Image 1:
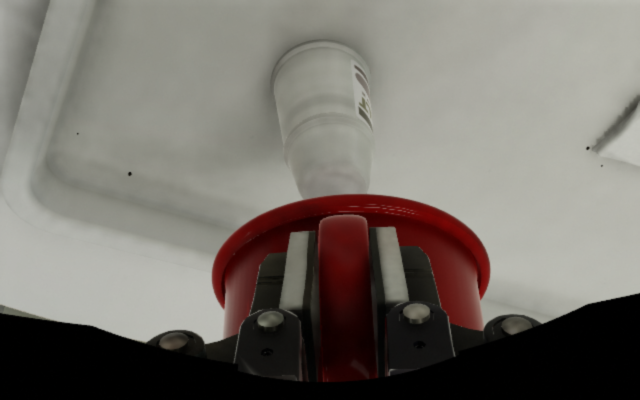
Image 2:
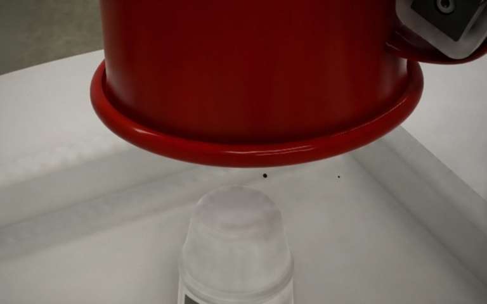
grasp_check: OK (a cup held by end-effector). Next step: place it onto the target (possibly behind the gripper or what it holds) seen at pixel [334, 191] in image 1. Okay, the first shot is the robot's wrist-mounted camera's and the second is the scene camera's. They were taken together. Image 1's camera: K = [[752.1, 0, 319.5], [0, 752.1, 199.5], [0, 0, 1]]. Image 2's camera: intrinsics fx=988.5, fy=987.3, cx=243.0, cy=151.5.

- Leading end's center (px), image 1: (349, 275)
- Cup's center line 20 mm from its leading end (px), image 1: (352, 328)
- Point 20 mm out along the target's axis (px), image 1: (339, 229)
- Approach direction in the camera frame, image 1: [-0.07, -0.70, 0.71]
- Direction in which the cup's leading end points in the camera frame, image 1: [-0.01, -0.78, 0.63]
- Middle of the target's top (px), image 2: (237, 206)
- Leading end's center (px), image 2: (256, 87)
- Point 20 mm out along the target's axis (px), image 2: (239, 154)
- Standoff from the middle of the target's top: 0.0467 m
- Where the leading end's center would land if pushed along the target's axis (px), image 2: (251, 215)
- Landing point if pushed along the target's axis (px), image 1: (338, 180)

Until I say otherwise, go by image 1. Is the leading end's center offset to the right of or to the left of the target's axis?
Right

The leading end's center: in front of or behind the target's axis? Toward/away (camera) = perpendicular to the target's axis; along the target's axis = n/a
In front

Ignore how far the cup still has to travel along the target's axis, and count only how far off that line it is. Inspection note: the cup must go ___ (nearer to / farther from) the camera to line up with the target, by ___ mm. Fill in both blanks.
Farther from, 5.8 mm

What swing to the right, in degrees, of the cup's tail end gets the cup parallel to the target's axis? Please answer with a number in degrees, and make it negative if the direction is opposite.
4

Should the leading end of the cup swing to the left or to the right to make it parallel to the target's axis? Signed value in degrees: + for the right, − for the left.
-4

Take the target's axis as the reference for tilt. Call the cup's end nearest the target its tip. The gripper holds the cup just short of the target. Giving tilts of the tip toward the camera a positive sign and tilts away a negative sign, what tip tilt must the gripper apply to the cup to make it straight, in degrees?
-6°

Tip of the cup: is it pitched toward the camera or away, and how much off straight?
Toward, 6°

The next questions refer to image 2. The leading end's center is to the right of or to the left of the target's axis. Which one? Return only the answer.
Right

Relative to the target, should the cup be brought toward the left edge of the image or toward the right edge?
It should be brought toward the left edge.
